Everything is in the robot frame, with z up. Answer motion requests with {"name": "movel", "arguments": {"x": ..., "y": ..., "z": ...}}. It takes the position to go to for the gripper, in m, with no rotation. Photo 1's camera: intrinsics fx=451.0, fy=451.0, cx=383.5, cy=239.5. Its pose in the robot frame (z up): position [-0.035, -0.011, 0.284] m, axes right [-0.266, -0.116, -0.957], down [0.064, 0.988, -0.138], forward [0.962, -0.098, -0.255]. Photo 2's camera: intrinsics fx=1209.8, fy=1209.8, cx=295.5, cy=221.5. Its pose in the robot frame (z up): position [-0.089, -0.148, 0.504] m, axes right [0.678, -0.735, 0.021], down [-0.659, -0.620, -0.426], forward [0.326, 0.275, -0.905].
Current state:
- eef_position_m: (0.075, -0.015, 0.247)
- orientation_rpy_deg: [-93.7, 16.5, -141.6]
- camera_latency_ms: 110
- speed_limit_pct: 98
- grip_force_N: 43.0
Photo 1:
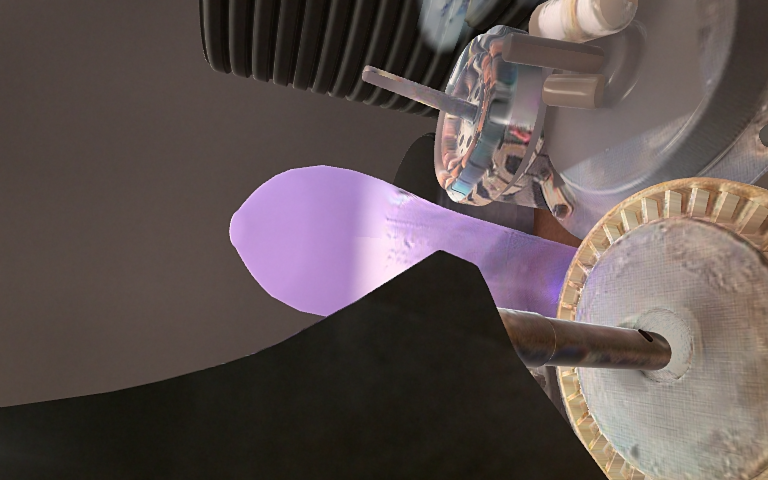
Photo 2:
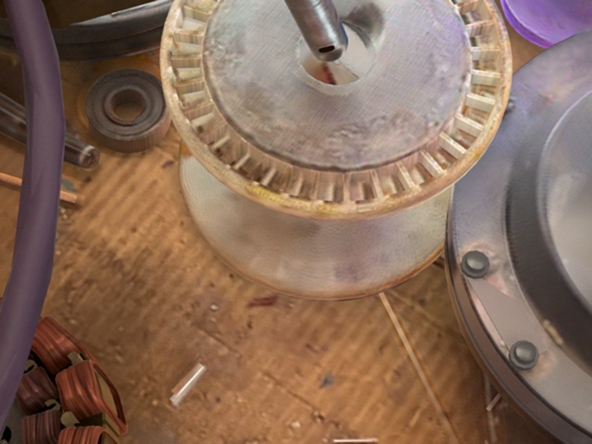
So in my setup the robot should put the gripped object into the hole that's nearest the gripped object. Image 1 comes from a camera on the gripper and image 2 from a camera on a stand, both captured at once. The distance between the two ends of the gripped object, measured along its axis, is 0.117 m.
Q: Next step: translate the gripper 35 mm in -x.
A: {"name": "movel", "arguments": {"x": 0.040, "y": -0.015, "z": 0.247}}

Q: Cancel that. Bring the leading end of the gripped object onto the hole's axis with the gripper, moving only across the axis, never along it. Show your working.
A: Now at (0.075, -0.015, 0.247)
Move by (0.002, -0.002, 0.000)
x: 0.075 + 0.002 = 0.077
y: -0.015 - 0.002 = -0.017
z: 0.247 + 0.000 = 0.247
Answer: {"name": "movel", "arguments": {"x": 0.077, "y": -0.017, "z": 0.247}}

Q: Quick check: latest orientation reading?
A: [-93.7, 16.5, -141.6]
